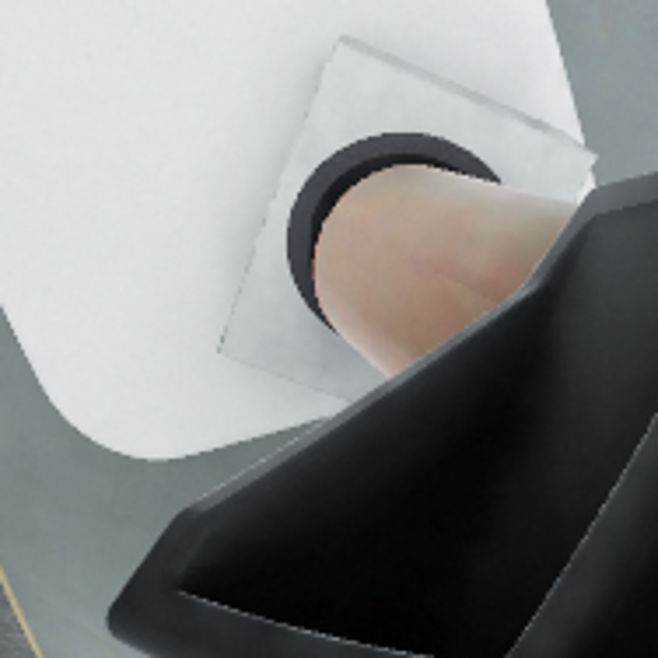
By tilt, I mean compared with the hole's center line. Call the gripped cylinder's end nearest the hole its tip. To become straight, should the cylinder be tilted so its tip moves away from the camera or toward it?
It should be tilted so its tip moves toward the camera.

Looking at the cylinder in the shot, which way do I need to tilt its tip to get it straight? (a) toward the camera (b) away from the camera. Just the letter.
a

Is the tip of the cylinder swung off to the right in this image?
No.

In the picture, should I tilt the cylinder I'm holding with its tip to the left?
No

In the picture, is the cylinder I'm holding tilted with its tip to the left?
Yes
